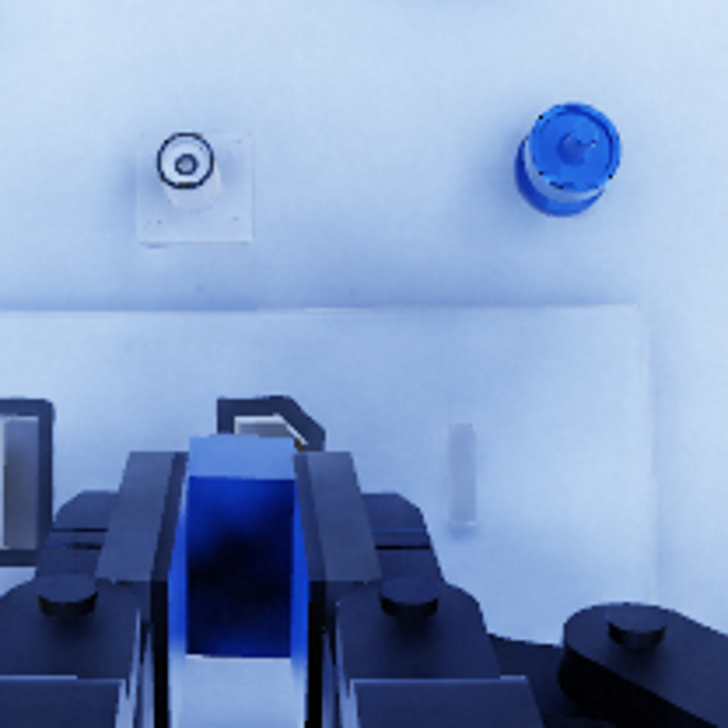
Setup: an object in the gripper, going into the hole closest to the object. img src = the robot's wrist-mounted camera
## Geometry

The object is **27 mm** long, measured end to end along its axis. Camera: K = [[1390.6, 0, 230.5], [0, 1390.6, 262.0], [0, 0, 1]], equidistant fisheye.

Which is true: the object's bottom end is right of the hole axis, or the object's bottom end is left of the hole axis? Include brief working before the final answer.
Lower end at (238, 496), hole at (268, 481)
Gap along the axis ≈ 19.9 mm
Pushed straight in, it lands at (246, 500)
Its miss has a component of 22.7 px left
Scale that way ≈ 7.08 px/mm
Offset = 22.7 / 7.08 = 3.2 mm
Answer: left
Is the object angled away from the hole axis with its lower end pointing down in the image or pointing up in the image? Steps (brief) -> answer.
Lower end at (238, 496)
20 mm back along its center line: (238, 548)
If it were straight, that would be at (228, 492)
The difference has a component of 56.4 px down in the image
At about 8.81 px/mm, that's 56.4 / 8.81 = 6.4 mm
Its top leans asin(6.4 / 20) = 19° that way, so its lower end points up in the image
Answer: up
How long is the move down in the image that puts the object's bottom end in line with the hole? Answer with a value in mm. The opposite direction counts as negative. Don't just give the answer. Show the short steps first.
Lower end at (238, 496), hole at (268, 481)
Gap along the axis ≈ 19.9 mm
Pushed straight in, it lands at (246, 500)
Its miss has a component of 19.0 px down in the image
Scale that way ≈ 7.05 px/mm
Offset = 19.0 / 7.05 = 2.7 mm
Answer: -2.7
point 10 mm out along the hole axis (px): (266, 478)
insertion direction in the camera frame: [0.06, 0.19, 0.98]
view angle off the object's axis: 17°
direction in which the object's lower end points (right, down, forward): [0.00, -0.13, 0.99]
